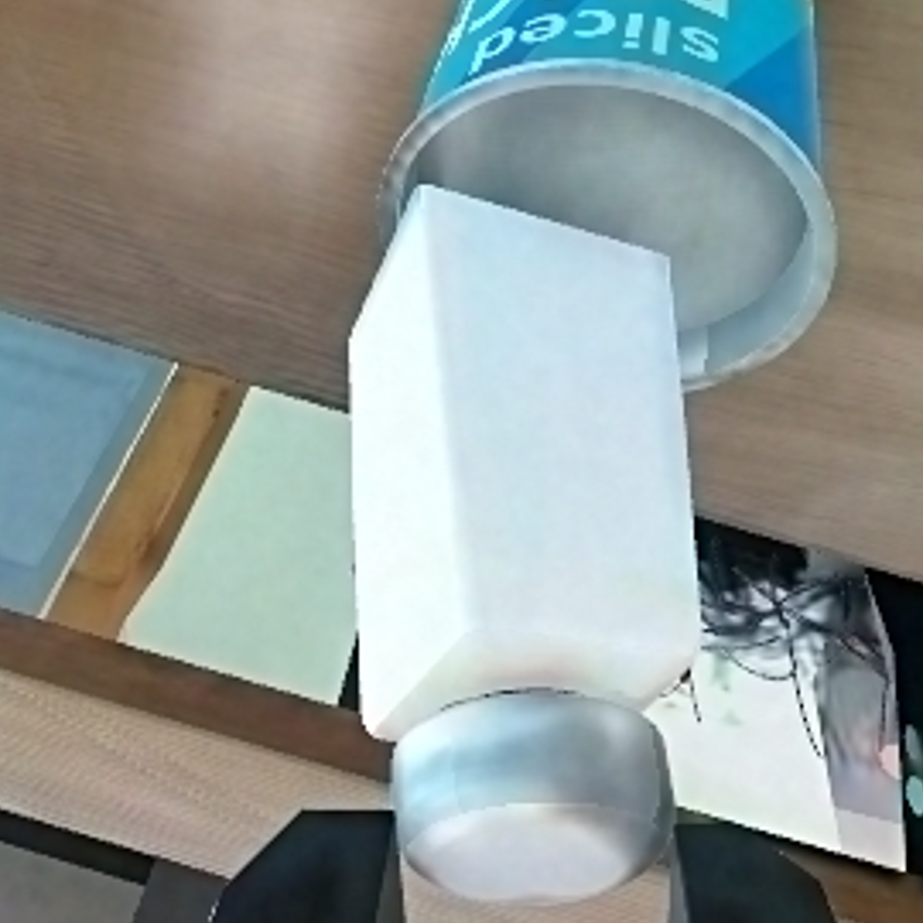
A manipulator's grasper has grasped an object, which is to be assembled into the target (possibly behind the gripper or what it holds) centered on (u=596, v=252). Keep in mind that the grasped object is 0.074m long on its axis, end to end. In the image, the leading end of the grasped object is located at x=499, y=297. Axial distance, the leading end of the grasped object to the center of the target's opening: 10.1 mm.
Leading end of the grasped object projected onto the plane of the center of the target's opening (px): x=512, y=248
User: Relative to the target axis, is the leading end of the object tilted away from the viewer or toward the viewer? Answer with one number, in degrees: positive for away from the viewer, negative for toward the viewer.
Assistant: 4
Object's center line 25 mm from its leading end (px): x=511, y=439
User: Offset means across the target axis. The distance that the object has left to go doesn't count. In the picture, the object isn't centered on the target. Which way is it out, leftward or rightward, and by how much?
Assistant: Leftward, 12.3 mm
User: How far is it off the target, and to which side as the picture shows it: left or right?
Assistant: 12.3 mm to the left
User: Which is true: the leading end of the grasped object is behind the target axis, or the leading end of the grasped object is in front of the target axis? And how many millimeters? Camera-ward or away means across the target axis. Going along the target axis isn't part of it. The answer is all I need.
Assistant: Behind, 2.8 mm
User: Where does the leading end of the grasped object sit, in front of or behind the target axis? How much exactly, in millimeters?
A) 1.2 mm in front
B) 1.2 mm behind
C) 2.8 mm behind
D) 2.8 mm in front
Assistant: C
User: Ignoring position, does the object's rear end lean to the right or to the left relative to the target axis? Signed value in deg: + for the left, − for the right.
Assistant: -14
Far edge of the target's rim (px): x=564, y=376
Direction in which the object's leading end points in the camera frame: [-0.02, -0.65, 0.76]
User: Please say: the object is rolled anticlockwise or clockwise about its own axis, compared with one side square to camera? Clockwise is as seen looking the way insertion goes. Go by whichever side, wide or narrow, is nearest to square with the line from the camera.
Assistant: Clockwise
